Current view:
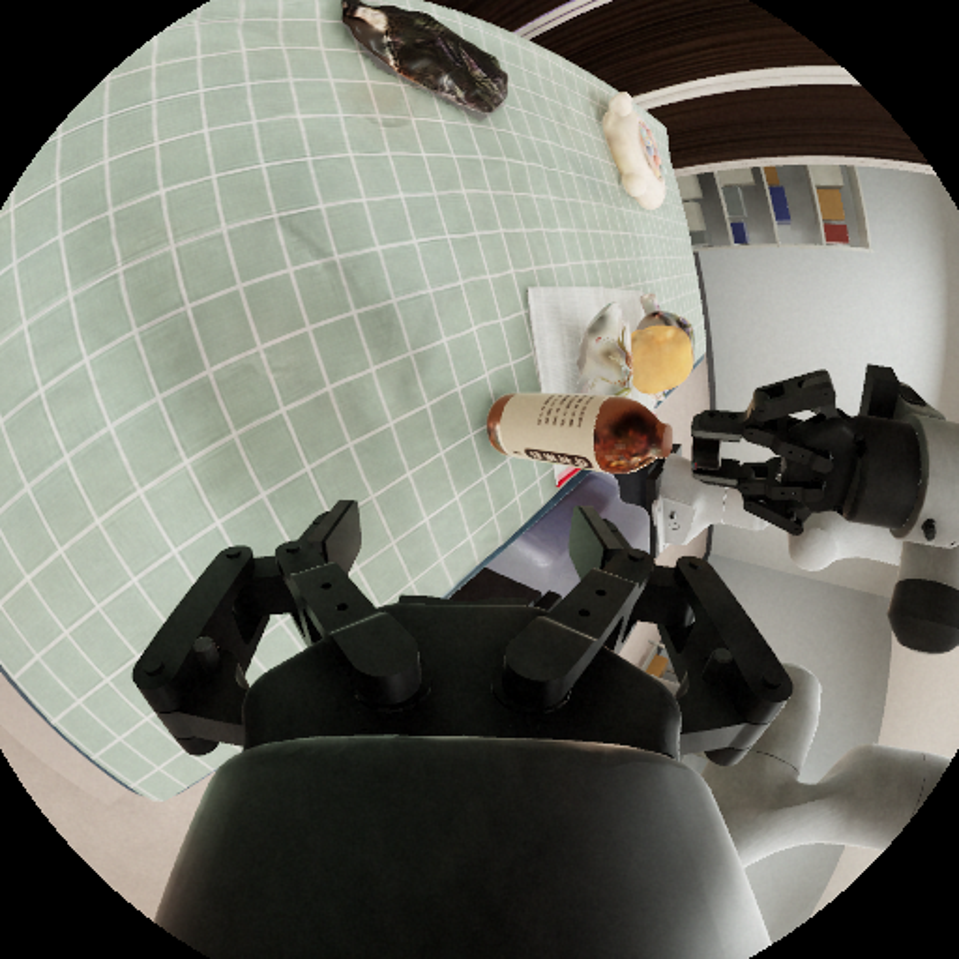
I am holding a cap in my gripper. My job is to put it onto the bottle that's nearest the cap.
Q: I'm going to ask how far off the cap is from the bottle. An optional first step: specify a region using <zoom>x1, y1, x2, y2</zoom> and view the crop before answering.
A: <zoom>600, 330, 790, 520</zoom>
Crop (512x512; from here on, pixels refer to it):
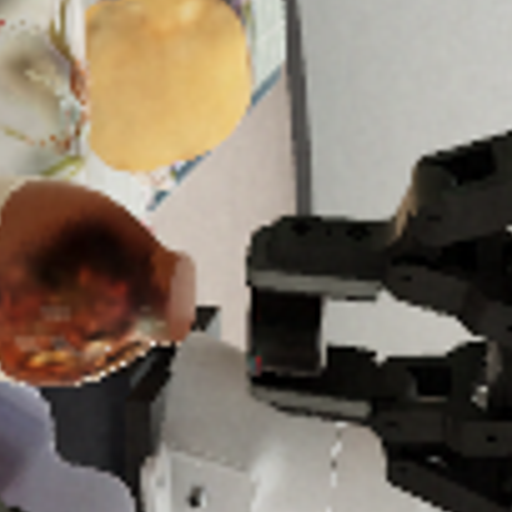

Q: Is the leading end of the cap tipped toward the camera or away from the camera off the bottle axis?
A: Toward

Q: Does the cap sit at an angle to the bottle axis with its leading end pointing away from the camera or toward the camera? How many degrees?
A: Toward, 6.7 degrees

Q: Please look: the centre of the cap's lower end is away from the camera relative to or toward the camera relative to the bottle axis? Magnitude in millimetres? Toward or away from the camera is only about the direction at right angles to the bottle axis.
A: Can't tell exactly from this view: somewhere between 10 mm toward and 10 mm away. I'd look again from closer, or from another side.

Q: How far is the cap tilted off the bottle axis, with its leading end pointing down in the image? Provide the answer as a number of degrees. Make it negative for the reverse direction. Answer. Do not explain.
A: 3.1
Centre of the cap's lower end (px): (255, 315)
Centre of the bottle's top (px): (183, 298)
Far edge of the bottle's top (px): (196, 300)
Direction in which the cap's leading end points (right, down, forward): [-0.76, -0.10, 0.64]
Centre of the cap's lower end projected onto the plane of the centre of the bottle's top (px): (185, 306)
